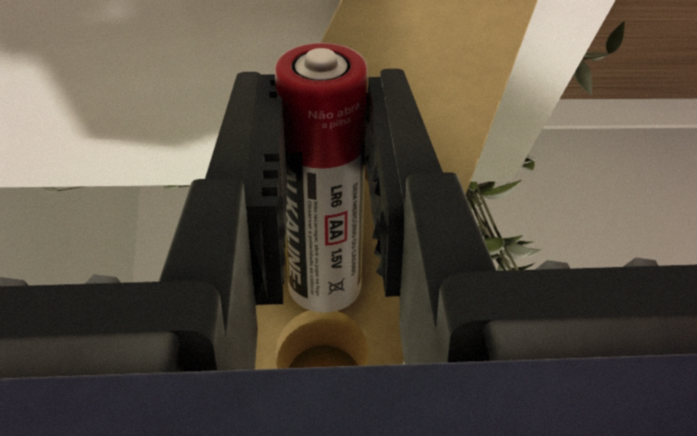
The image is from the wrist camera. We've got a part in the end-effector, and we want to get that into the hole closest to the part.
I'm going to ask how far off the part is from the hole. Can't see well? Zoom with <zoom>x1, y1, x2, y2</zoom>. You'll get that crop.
<zoom>170, 20, 570, 420</zoom>
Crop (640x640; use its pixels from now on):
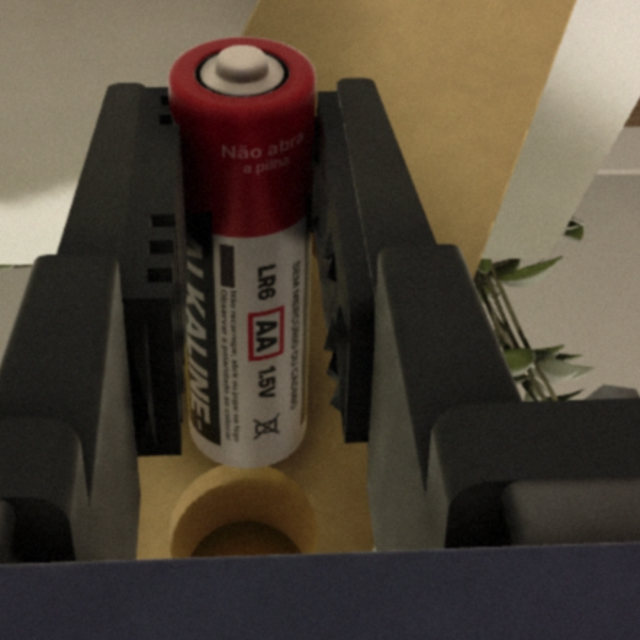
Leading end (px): x=248, y=427
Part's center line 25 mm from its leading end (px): x=245, y=267
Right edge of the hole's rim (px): x=317, y=529
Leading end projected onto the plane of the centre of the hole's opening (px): x=248, y=441
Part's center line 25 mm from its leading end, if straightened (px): x=245, y=352
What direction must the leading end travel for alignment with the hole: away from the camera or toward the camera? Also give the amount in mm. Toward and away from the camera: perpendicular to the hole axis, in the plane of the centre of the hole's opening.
11.6 mm toward
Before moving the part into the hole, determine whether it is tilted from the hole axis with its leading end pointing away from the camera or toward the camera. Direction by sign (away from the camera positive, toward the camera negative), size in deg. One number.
-25
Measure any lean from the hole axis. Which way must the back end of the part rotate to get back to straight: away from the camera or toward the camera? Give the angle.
Toward the camera, 25°
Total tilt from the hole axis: 25°
